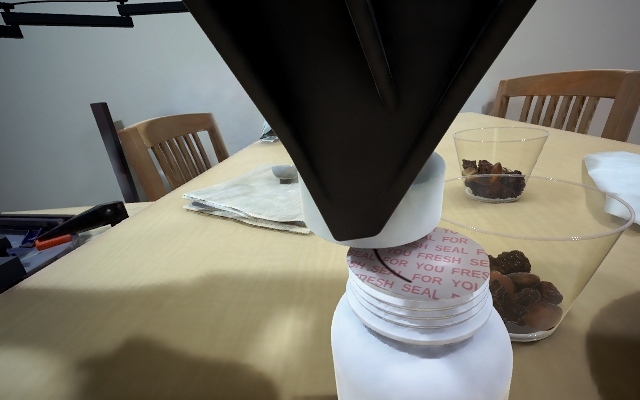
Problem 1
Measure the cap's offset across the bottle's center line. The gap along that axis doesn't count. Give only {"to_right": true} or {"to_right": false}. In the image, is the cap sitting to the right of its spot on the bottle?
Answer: {"to_right": false}
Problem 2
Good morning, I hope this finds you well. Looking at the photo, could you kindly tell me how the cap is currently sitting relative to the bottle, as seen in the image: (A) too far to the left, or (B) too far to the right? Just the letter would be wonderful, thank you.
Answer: A
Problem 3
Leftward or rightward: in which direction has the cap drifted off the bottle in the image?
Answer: Leftward
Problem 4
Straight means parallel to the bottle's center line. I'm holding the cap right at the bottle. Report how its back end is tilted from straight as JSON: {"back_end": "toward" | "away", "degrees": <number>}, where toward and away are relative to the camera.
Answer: {"back_end": "toward", "degrees": 6}
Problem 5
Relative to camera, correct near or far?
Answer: Near
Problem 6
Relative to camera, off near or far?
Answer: Far
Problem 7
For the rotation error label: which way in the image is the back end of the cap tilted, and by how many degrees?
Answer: Right, 2°
